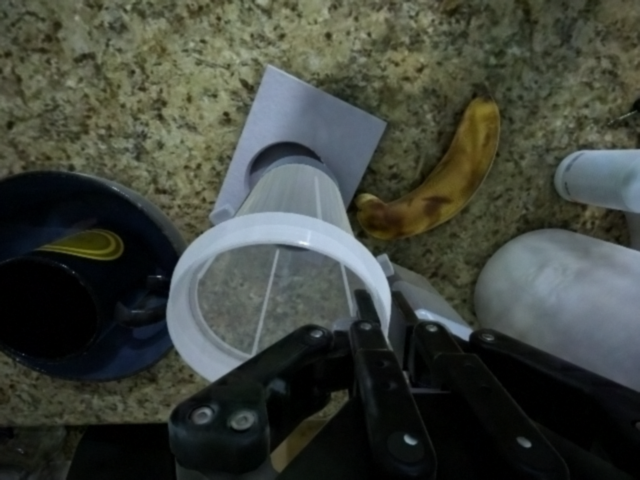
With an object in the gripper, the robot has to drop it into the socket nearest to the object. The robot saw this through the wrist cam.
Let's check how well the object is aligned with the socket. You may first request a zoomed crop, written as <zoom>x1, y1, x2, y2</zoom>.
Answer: <zoom>220, 40, 580, 400</zoom>
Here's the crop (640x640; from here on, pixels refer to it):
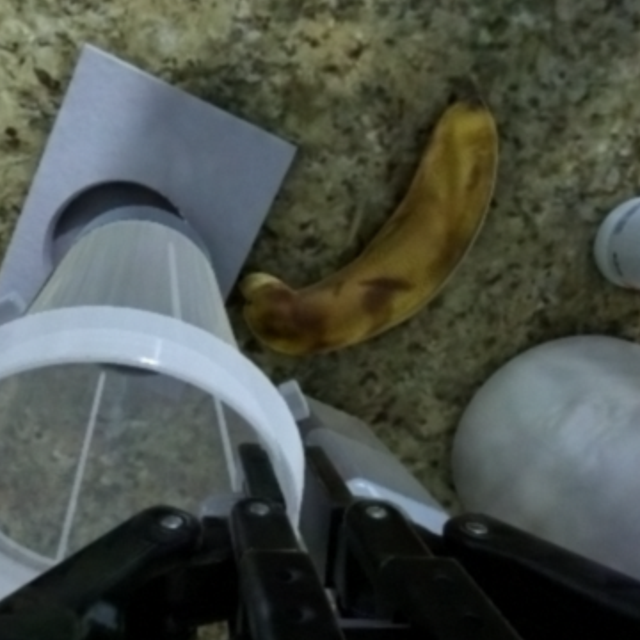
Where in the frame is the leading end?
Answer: (139, 277)
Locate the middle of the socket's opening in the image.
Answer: (119, 258)
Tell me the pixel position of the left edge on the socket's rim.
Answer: (42, 259)
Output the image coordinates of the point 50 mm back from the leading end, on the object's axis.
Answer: (133, 323)
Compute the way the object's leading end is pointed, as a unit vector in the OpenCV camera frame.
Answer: [0.00, -0.50, 0.87]
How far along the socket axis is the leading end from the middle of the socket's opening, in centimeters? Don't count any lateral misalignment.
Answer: Hard to tell from nearly end-on: probably 0 to 1.8 cm. A side view would settle it.
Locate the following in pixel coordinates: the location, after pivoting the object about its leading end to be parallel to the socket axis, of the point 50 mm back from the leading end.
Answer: (137, 291)
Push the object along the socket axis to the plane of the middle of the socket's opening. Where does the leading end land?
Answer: (140, 274)
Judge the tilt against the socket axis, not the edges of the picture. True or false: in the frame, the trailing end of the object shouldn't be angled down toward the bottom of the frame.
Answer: True
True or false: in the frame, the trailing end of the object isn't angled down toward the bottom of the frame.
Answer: False
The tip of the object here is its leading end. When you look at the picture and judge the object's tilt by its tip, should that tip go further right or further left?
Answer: The tip should go further left.
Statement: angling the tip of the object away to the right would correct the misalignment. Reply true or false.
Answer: false
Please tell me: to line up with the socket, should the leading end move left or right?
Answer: left
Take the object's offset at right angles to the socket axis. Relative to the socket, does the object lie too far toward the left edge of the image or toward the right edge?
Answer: It lies too far toward the right edge.
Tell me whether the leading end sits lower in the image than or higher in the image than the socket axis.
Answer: lower
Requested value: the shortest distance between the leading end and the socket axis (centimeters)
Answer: 1.3 cm
